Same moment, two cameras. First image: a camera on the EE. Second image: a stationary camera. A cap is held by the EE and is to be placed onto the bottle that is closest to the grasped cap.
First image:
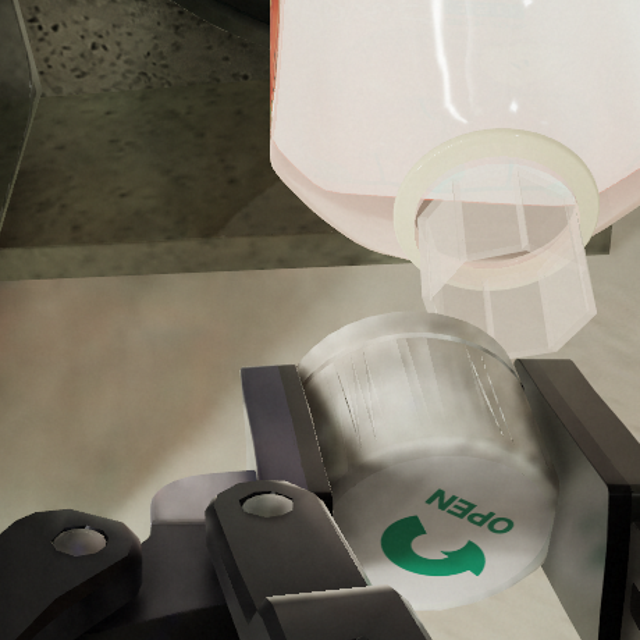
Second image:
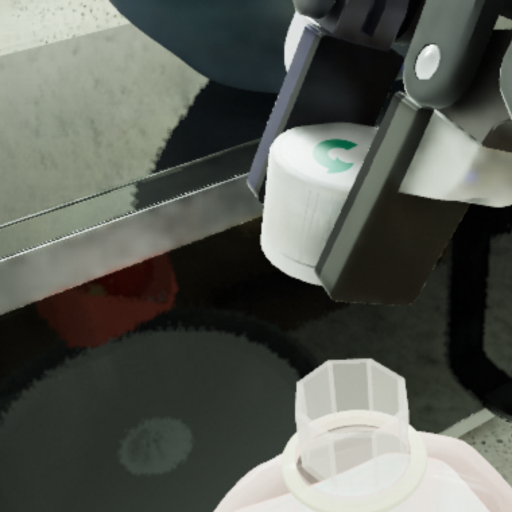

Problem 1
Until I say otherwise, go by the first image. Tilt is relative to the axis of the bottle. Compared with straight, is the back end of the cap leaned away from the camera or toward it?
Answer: Toward the camera

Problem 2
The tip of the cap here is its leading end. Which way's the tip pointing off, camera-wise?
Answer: Away from the camera.

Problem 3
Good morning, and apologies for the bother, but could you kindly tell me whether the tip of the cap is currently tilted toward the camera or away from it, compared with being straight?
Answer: Away

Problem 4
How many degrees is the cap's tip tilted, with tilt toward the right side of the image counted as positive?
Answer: -8°

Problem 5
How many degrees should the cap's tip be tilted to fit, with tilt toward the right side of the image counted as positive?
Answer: 8°

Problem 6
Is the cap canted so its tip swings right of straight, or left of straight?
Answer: Left

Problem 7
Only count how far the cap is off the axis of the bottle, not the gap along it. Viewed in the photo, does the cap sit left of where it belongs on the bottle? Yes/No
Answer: Yes

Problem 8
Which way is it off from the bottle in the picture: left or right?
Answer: Left

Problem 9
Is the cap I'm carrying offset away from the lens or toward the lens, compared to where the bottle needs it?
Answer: It's offset toward the lens.

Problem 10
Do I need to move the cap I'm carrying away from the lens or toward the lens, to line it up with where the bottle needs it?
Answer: I need to move it away from the lens.

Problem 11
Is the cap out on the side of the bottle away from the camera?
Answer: No
